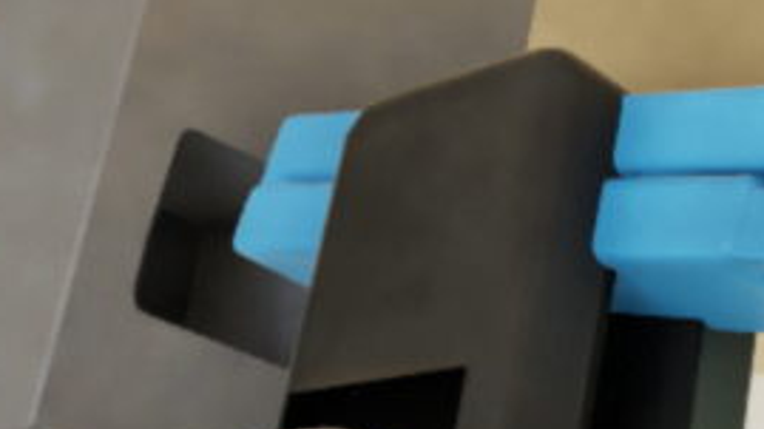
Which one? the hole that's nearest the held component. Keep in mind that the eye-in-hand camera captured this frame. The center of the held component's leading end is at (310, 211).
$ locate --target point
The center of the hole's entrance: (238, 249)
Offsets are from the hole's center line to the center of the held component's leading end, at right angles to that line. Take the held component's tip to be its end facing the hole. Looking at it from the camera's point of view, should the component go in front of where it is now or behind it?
behind
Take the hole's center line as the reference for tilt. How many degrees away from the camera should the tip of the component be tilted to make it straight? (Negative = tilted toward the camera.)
-4.6°
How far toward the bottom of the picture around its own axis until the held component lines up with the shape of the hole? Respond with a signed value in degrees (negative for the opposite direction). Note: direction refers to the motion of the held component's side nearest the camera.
2.7
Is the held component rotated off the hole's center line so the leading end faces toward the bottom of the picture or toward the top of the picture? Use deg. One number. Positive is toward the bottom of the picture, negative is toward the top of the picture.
-8.7
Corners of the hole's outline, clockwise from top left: (176, 120), (338, 196), (299, 374), (128, 306)
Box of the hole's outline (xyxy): [128, 120, 338, 374]
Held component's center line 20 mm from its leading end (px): (475, 216)
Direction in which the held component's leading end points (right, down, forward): [-0.66, 0.00, 0.75]
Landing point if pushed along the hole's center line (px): (212, 234)
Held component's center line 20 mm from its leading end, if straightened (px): (485, 169)
